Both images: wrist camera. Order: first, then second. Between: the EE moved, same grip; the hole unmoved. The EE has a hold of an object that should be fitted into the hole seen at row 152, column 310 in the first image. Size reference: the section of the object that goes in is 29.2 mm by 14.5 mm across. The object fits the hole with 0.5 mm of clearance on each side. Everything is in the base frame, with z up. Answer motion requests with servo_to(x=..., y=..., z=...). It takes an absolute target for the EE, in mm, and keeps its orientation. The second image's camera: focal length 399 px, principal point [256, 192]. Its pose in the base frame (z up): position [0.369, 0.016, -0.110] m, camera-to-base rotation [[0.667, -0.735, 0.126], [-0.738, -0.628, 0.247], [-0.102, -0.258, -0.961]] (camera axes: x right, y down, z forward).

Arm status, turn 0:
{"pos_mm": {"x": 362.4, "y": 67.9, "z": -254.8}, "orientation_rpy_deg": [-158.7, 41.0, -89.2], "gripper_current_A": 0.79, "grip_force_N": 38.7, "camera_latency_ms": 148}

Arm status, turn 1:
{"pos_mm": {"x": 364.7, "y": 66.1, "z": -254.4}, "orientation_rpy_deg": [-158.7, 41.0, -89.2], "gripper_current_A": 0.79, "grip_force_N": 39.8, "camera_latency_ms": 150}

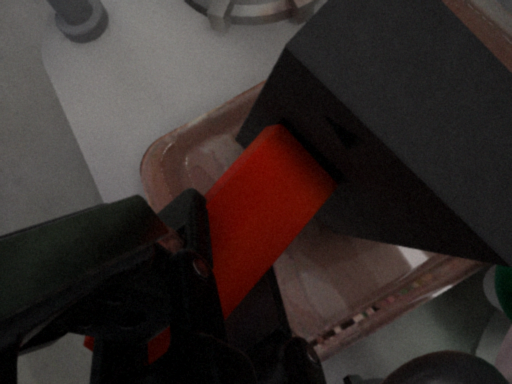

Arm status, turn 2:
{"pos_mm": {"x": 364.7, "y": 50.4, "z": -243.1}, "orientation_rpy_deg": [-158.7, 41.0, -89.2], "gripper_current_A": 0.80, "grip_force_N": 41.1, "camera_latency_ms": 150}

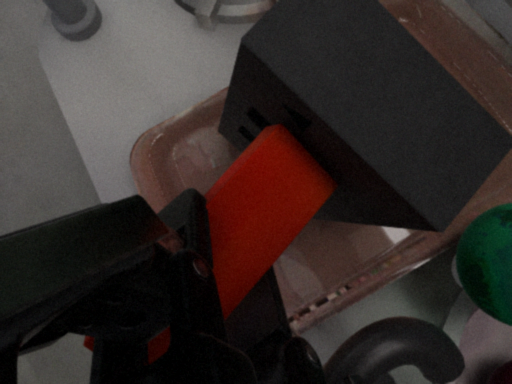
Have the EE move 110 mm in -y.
servo_to(x=364.7, y=-59.6, z=-243.1)
